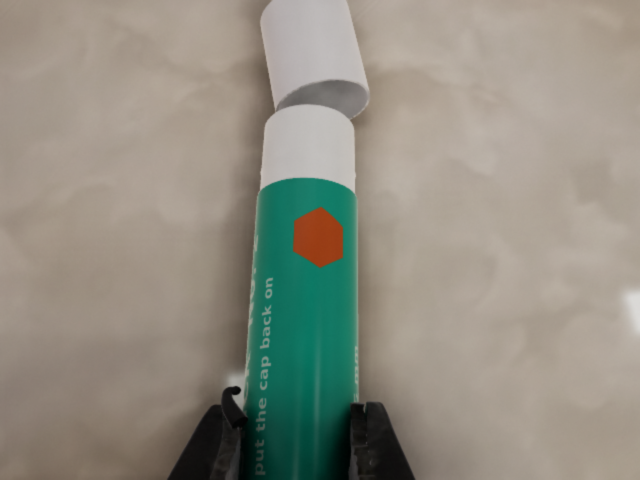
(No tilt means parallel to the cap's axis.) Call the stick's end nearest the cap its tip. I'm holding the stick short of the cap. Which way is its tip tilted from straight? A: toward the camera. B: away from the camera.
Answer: B
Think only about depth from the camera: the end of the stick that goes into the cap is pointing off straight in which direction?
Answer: Away from the camera
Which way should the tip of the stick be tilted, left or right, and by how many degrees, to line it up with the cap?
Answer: Left, 11.0 degrees
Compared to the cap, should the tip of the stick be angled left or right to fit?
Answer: Left.
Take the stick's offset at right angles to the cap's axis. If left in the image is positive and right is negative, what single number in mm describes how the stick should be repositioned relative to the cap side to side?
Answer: -3.6 mm
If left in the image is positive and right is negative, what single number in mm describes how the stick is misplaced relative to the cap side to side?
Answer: +3.6 mm
